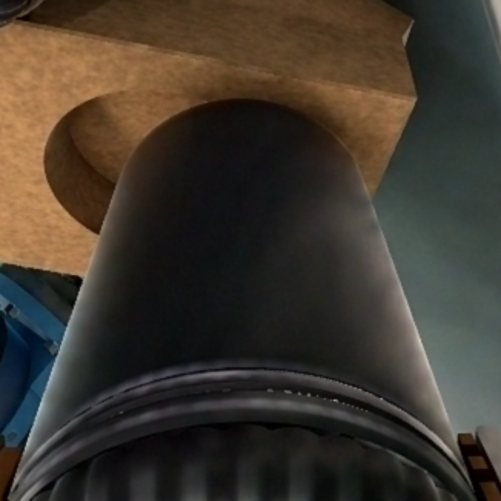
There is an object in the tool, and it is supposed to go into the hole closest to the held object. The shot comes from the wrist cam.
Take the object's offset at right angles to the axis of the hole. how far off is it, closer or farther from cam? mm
closer, 7.2 mm

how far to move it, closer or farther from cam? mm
farther, 7.2 mm

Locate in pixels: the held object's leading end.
(241, 202)

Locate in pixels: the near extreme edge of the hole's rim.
(171, 91)

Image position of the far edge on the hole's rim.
(151, 253)

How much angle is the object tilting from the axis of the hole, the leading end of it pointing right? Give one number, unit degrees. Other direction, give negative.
-2

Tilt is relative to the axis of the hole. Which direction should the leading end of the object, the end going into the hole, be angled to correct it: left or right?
right

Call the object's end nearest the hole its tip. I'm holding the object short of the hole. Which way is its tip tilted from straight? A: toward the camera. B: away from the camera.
B

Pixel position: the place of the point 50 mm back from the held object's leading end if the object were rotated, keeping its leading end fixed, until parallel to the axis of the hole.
(218, 429)

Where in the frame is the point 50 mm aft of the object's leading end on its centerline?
(241, 385)

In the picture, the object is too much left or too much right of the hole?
Too much right

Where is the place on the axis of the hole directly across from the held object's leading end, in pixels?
(153, 208)

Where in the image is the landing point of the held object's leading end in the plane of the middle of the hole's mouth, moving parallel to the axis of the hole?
(243, 175)

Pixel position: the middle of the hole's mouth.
(160, 180)

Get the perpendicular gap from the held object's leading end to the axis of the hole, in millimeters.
22.3 mm
